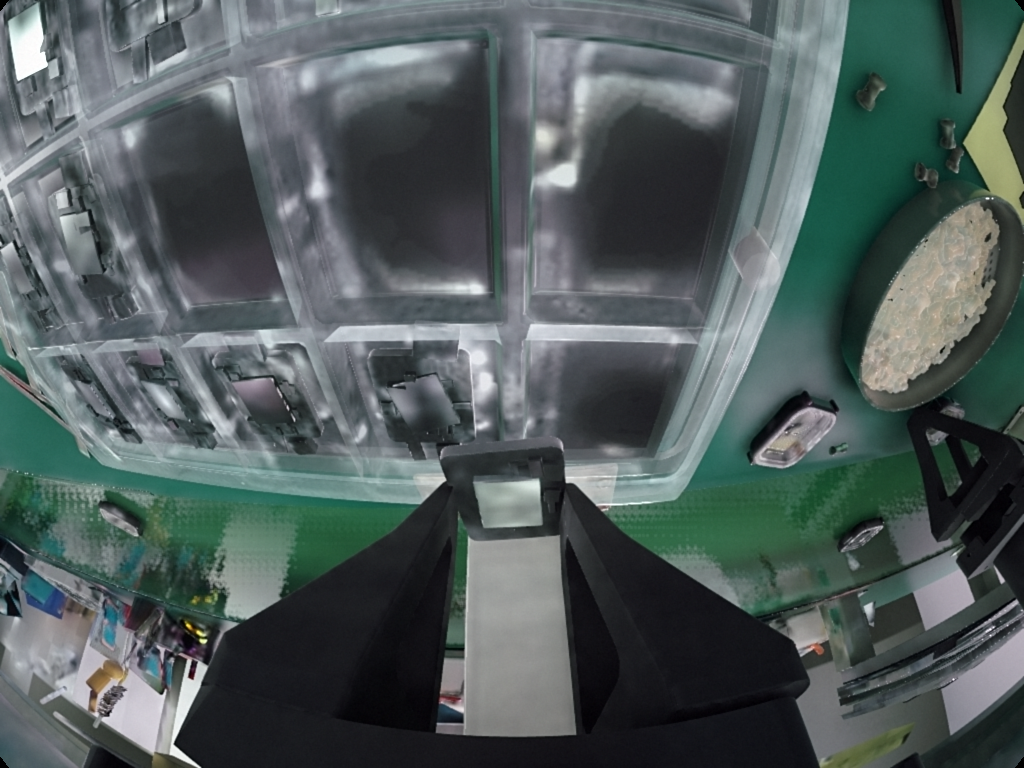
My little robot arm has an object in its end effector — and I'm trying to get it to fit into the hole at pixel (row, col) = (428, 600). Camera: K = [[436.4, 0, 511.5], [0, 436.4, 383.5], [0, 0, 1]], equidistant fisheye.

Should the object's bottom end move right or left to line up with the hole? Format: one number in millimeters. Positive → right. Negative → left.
+26.4
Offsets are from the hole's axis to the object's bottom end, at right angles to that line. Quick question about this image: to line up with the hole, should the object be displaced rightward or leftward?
It should be displaced rightward.
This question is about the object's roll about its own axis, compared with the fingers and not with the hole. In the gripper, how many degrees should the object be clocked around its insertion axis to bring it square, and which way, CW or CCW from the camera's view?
9° CW
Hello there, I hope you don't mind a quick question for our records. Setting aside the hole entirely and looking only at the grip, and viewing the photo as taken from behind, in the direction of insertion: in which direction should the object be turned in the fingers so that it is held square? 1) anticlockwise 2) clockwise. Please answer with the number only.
2
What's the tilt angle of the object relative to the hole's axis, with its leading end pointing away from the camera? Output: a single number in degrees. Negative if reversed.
+6
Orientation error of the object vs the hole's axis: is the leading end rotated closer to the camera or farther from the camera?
Farther
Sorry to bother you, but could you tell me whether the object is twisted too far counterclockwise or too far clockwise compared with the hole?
Counterclockwise
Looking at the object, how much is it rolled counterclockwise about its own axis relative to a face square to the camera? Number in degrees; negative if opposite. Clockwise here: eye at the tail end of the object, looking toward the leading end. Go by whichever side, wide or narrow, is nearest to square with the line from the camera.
+8
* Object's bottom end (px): (510, 491)
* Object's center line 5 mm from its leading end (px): (510, 506)
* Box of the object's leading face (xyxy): [438, 434, 569, 532]
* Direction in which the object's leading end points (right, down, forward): [0.00, -0.62, 0.79]
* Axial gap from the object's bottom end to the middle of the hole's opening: 20.0 mm
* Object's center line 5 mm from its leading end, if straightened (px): (510, 507)
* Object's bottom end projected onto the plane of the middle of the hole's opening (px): (510, 432)
